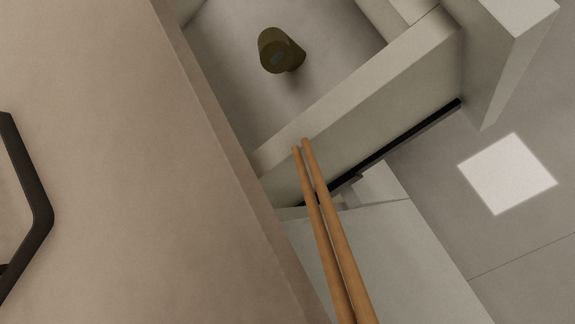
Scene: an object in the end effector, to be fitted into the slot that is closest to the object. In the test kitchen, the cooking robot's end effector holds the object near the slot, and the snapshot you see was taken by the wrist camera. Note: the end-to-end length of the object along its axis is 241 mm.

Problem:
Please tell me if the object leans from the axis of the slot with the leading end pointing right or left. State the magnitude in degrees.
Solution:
left, 2°

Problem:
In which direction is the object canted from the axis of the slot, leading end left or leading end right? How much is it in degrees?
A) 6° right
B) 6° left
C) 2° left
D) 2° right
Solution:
C
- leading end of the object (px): [299, 143]
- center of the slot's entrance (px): [276, 57]
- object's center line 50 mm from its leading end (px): [319, 204]
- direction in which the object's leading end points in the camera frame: [-0.15, -0.61, 0.78]
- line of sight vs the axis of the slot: 21°
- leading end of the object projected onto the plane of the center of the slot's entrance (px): [277, 60]
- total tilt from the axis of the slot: 2°
